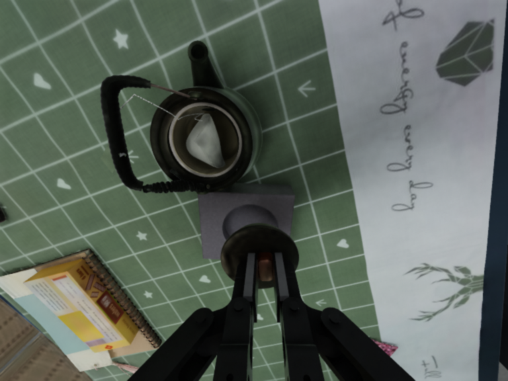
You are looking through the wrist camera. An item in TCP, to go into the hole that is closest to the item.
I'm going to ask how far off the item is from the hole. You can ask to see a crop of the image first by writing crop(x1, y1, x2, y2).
crop(170, 140, 340, 310)
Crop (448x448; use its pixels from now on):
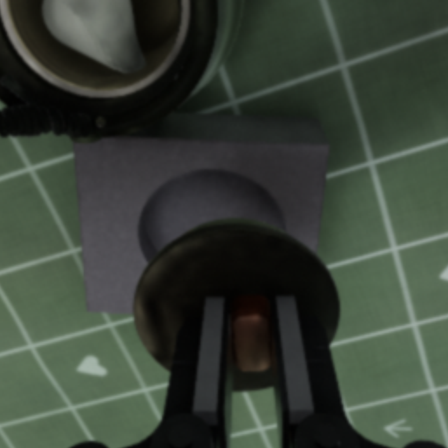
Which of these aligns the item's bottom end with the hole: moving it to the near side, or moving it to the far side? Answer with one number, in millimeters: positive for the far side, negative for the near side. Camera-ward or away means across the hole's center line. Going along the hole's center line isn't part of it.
12.9
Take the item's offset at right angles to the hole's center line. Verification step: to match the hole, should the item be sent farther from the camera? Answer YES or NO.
YES
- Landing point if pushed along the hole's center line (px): [236, 209]
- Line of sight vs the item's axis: 39°
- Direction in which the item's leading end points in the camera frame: [0.02, -0.38, 0.92]
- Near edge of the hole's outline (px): [214, 169]
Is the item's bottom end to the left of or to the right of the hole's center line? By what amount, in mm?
Right, 9.2 mm
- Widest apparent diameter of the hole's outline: 148 px
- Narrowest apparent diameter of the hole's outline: 127 px
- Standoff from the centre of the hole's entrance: 46.3 mm
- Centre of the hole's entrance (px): [211, 236]
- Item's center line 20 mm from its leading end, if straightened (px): [235, 331]
